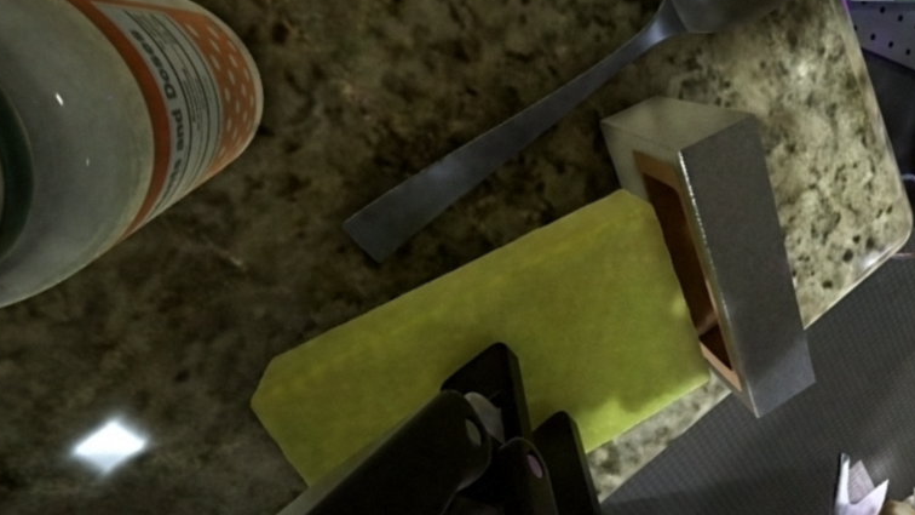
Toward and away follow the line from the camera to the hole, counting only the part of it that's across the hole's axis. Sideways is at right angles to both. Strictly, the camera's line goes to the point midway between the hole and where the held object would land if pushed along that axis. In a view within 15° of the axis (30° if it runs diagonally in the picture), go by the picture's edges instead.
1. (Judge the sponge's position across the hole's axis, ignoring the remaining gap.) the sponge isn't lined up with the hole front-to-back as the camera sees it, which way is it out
back, away from the camera
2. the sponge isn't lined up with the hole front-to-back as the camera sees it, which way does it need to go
forward, toward the camera
